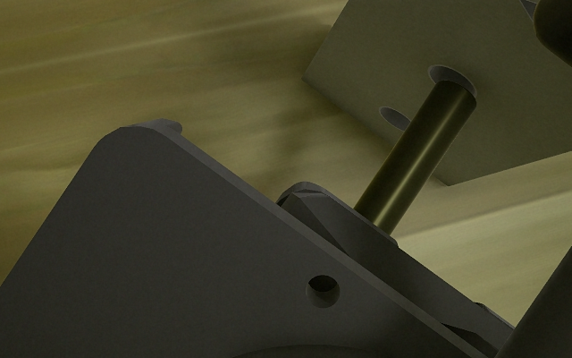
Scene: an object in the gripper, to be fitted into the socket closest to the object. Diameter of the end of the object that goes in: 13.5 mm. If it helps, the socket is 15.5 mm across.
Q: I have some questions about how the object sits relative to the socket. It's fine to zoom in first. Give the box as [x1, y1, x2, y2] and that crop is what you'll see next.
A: [372, 40, 572, 240]
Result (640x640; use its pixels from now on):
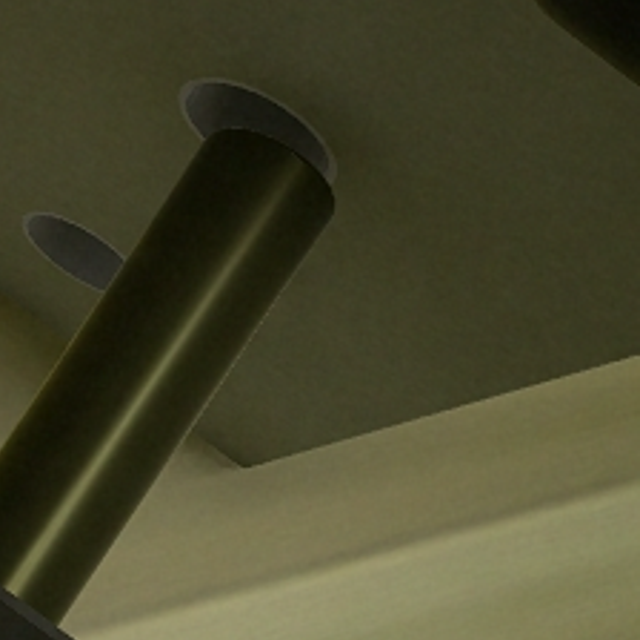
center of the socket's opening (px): [256, 135]
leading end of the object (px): [272, 171]
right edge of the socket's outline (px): [326, 178]
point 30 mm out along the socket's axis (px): [91, 384]
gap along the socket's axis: 6.3 mm
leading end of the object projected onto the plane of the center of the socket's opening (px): [308, 117]
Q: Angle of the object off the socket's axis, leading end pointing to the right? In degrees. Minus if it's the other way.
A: -1
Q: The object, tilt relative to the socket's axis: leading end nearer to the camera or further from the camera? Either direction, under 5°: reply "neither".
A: neither
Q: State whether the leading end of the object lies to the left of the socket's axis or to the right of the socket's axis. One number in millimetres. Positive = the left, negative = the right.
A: -3.1
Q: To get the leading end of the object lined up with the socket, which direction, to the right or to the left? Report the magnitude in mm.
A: 3.1 mm left
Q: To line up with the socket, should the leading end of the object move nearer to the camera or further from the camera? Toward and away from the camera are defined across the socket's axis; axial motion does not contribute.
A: further
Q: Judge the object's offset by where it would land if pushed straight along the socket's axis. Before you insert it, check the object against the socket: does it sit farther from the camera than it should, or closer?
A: Closer
